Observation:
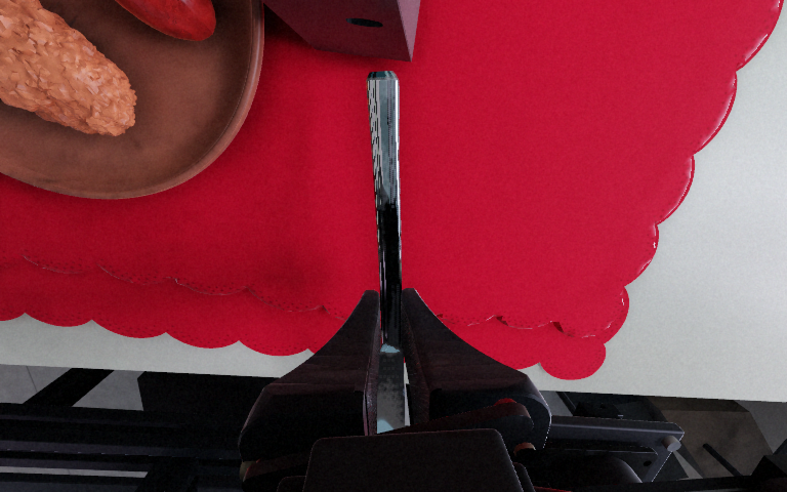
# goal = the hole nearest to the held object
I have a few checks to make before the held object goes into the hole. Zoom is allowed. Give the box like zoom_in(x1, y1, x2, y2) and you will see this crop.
zoom_in(280, 0, 530, 250)
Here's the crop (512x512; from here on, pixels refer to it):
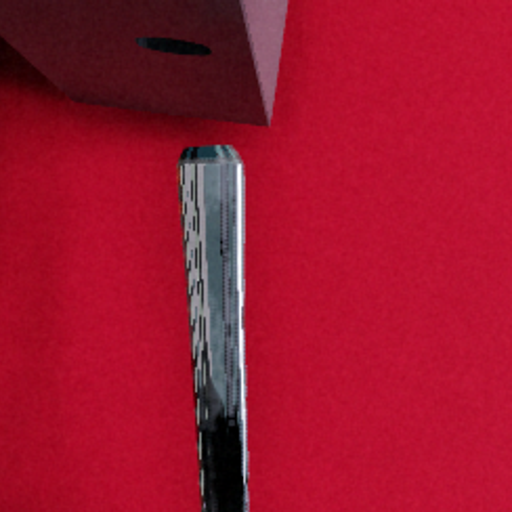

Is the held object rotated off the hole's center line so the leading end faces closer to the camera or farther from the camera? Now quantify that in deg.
closer, 3°

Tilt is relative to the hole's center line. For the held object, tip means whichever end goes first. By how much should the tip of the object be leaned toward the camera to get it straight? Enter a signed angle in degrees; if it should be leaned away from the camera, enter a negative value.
-3°

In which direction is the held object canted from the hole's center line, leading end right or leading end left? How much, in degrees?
left, 10°

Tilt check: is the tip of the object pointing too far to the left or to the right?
left

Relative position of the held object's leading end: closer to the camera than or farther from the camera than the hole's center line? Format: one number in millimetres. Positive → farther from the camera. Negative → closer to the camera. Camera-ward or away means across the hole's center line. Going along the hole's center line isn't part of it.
-2.3

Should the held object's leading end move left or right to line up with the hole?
left

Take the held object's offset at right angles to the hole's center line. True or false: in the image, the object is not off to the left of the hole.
True
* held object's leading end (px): (209, 147)
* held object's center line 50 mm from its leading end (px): (218, 456)
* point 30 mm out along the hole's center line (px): (153, 263)
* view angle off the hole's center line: 71°
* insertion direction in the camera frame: [0.14, -0.93, -0.33]
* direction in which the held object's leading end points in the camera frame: [-0.02, -0.92, -0.39]
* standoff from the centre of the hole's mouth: 12.5 mm
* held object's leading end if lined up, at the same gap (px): (164, 142)
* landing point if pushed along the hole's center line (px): (220, 50)
